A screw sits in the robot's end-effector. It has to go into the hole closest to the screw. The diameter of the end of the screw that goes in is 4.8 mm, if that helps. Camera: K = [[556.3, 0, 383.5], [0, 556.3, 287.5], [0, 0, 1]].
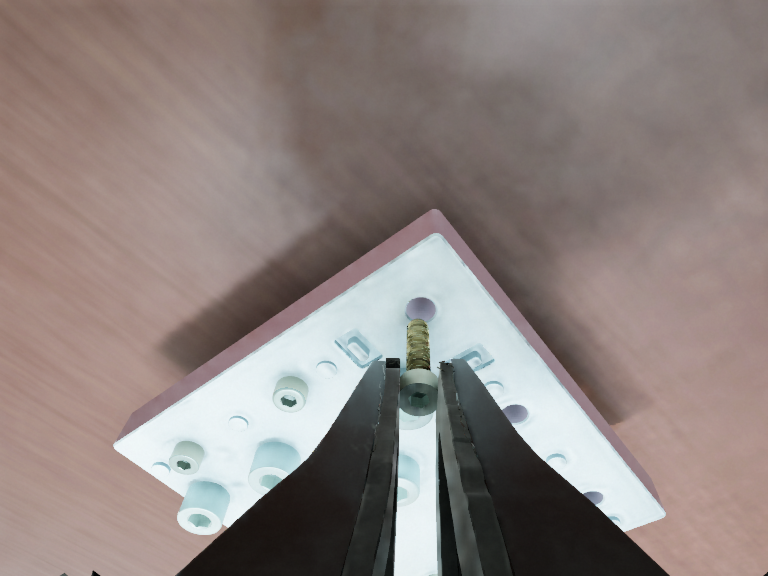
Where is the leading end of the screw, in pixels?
[417, 324]
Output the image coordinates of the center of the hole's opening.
[420, 310]
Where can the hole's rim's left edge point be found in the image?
[405, 310]
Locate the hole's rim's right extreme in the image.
[436, 310]
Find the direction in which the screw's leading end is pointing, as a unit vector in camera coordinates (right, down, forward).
[0.04, -0.51, 0.86]
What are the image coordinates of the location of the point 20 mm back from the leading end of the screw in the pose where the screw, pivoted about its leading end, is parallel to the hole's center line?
[417, 387]
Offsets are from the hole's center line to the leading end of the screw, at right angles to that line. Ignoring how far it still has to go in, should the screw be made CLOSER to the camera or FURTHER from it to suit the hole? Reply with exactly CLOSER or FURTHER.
CLOSER
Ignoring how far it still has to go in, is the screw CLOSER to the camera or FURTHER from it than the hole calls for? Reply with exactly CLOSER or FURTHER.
FURTHER
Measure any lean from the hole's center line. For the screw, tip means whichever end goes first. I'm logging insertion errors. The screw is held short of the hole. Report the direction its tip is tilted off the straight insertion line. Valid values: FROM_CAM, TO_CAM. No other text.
FROM_CAM
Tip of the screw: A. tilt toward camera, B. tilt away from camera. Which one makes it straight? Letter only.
A
